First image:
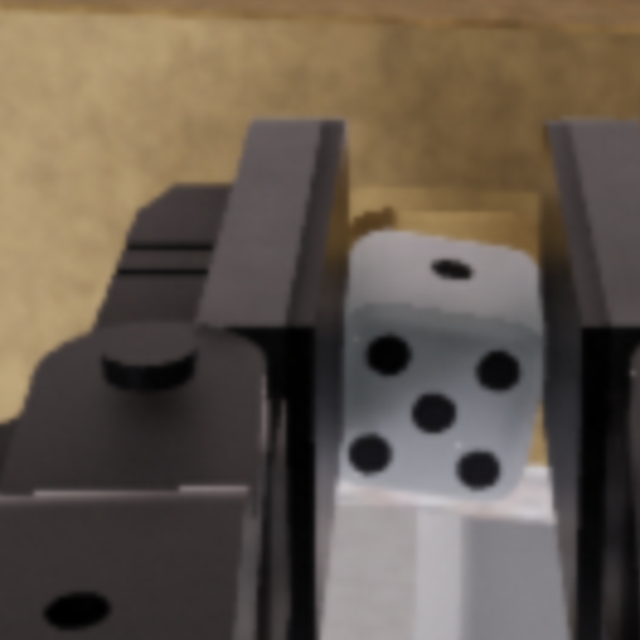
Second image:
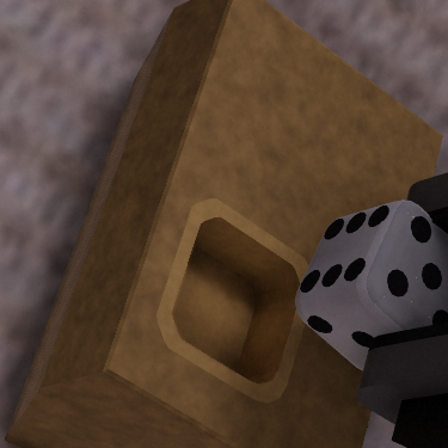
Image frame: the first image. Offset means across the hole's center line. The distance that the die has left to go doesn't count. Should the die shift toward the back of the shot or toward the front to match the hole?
Toward the back
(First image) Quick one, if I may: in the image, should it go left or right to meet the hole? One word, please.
right
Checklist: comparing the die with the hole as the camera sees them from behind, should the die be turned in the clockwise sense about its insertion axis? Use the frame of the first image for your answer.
No
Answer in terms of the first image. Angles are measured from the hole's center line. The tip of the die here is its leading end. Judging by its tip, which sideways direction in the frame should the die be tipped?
Right
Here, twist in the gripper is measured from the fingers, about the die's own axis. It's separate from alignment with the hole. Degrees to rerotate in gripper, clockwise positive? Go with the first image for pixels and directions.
-10°
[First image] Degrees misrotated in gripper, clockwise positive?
+10°
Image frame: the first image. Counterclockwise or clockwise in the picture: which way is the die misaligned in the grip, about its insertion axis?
clockwise
